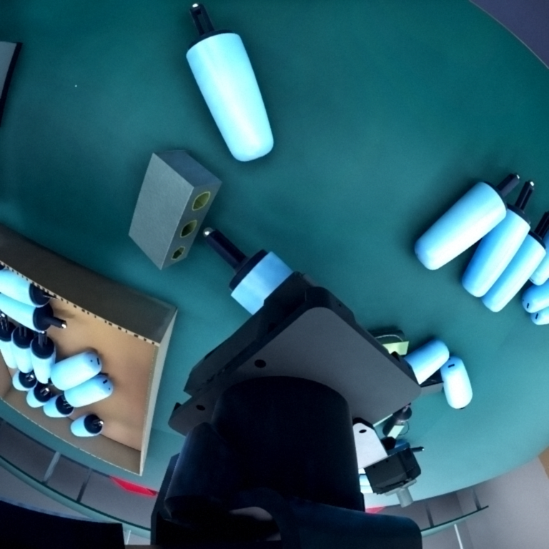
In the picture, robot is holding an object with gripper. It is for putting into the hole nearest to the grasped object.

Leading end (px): (204, 229)
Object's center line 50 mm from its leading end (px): (257, 278)
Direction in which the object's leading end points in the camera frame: [-0.73, -0.68, 0.00]
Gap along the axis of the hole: 8.3 mm
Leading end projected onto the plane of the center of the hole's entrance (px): (196, 222)
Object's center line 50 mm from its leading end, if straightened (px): (257, 277)
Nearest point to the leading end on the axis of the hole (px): (196, 236)
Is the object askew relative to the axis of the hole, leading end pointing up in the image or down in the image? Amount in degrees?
Up, 0.7 degrees
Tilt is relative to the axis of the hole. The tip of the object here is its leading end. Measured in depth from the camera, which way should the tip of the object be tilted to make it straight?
Away from the camera
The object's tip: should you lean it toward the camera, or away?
away
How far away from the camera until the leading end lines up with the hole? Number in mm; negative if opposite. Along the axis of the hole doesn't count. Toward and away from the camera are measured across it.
-2.4
